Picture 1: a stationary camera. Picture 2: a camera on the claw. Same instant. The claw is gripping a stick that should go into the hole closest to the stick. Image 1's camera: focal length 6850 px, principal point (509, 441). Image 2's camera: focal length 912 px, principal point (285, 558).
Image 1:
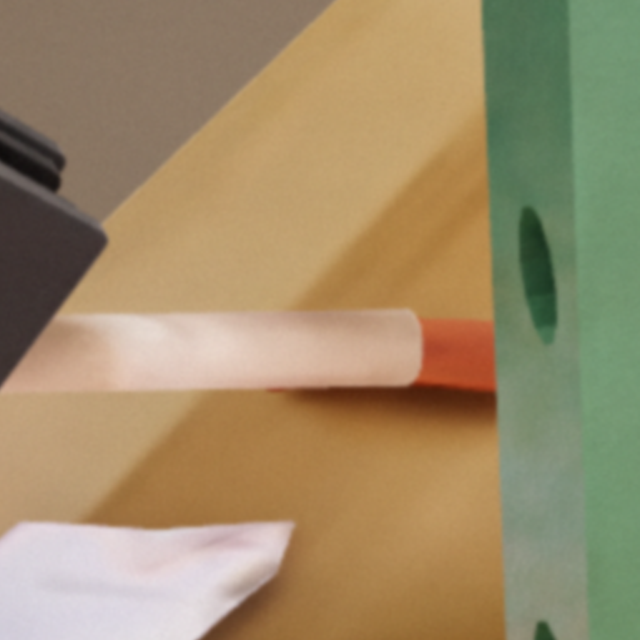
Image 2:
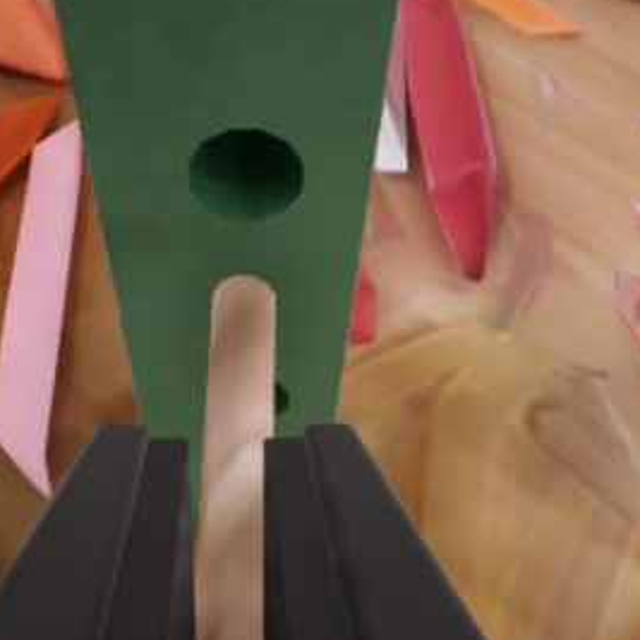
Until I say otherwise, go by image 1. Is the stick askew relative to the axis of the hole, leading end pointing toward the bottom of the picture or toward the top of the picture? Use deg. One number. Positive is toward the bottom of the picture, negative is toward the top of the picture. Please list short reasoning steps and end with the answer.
Leading end at (415, 347)
30 mm back along its center line: (91, 352)
If it were straight, that would be at (92, 398)
The difference has a component of 45.7 px toward the top of the picture
At about 11.15 px/mm, that's 45.7 / 11.15 = 4.1 mm
Its back end leans asin(4.1 / 30) = 8° that way, so its leading end points toward the bottom of the picture
Answer: 8
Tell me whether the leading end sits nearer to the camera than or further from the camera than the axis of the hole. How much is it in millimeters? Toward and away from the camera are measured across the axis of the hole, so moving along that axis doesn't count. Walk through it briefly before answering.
Image 1: leading end at (415, 347), hole at (537, 275)
Image 2: leading end at (244, 295), hole at (246, 177)
Let g be the gap along the axis, d the offset away from image 1's camera, and s the offset downward in image 1
s ≈ 4.7 mm
In image 1 it looks 12.0 mm out along the axis: 0.97 g + 0.22 d = 12.0
In image 2 it looks -0.1 mm across the axis (right is positive): -0.87 d + 0.49 s = -0.1
Solving: g = 11.7 mm, d = 2.8 mm
Answer: 2.8 mm further
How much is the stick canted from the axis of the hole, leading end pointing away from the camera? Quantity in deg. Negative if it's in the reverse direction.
3
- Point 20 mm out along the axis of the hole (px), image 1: (324, 308)
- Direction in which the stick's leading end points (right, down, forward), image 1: [0.96, -0.02, 0.27]
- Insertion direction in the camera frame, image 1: [0.96, -0.16, 0.22]
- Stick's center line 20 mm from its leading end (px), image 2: (239, 436)
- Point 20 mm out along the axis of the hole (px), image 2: (245, 325)
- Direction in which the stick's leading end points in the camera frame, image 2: [0.00, -0.85, 0.53]
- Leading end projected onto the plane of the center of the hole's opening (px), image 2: (245, 214)
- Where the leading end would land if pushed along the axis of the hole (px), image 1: (539, 327)
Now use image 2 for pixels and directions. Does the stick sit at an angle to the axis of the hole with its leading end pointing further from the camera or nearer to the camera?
Further
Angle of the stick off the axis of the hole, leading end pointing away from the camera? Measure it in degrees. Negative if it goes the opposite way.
8
